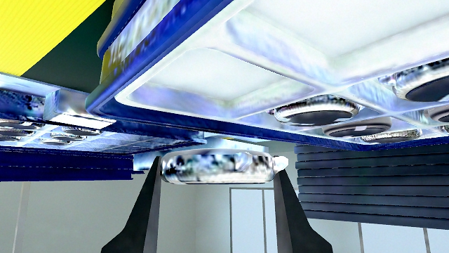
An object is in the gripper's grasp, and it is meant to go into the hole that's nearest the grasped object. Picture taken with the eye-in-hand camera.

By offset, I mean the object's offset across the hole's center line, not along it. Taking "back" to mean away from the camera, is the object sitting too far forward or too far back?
too far back
